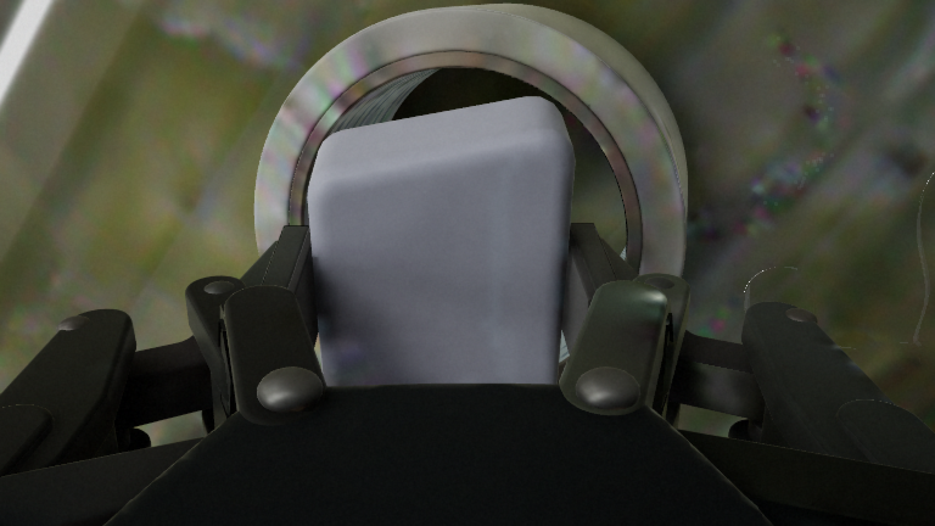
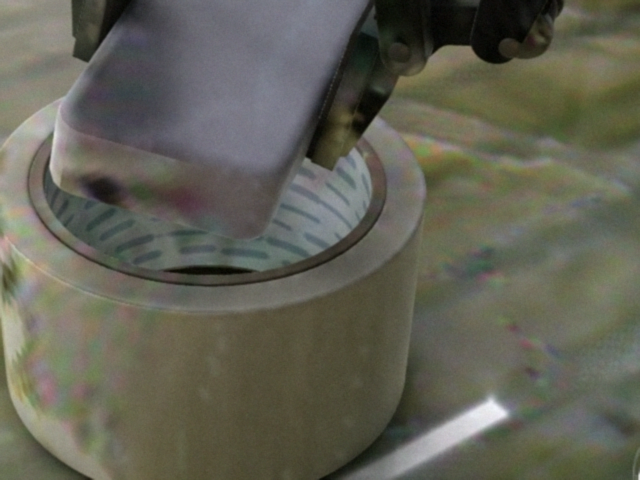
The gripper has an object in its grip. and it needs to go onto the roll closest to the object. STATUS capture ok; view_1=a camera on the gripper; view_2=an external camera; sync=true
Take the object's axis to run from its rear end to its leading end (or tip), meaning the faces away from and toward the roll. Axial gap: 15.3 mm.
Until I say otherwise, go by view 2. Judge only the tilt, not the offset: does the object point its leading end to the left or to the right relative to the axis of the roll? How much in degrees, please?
9.5 degrees left
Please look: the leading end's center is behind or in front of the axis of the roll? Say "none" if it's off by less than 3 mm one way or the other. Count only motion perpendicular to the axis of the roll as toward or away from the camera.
none
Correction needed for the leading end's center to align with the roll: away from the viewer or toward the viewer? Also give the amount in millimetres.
1 mm away
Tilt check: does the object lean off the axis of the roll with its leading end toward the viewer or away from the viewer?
away
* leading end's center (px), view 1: (440, 257)
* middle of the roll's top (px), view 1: (458, 236)
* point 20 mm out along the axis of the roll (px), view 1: (434, 260)
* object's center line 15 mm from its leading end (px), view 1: (441, 294)
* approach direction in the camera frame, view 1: [0.23, -0.27, 0.93]
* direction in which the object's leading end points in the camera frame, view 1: [-0.03, -0.49, 0.87]
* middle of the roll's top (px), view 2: (209, 174)
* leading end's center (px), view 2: (209, 118)
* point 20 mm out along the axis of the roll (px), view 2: (210, 98)
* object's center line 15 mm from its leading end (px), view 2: (221, 72)
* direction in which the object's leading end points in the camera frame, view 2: [-0.23, 0.58, 0.78]
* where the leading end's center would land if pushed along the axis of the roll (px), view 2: (208, 175)
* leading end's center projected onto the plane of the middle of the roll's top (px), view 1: (458, 239)
